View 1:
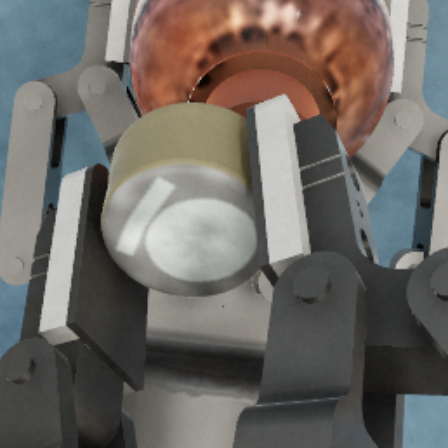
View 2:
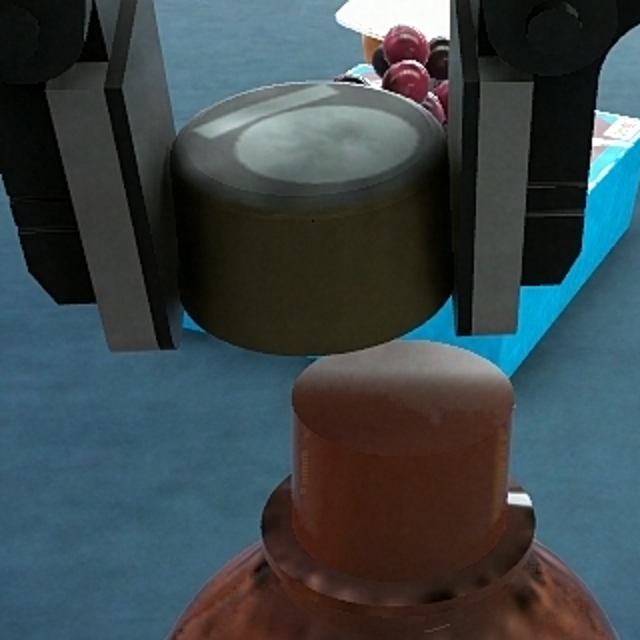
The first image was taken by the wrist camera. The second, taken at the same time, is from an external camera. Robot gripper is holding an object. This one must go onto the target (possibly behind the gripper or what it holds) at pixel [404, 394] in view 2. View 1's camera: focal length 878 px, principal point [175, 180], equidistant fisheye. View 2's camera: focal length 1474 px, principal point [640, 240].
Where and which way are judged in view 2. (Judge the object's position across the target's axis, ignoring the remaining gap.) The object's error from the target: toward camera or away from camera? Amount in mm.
Away from camera, 7.1 mm.
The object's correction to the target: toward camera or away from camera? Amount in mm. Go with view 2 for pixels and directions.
Toward camera, 7.1 mm.
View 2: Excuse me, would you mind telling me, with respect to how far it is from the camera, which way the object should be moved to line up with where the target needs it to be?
Nearer the camera
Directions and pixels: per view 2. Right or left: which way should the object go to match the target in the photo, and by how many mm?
Right, 9.6 mm
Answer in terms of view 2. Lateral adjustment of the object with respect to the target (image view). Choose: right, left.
Right
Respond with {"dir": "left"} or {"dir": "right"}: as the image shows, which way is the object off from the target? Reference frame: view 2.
{"dir": "left"}
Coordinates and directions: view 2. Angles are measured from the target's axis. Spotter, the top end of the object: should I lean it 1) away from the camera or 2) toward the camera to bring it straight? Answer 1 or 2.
1
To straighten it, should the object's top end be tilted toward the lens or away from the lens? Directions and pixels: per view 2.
Away from the lens, 6 degrees.
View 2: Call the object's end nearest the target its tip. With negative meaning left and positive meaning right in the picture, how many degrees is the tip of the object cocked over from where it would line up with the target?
3°
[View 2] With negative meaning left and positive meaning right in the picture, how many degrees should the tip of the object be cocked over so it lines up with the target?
-3°
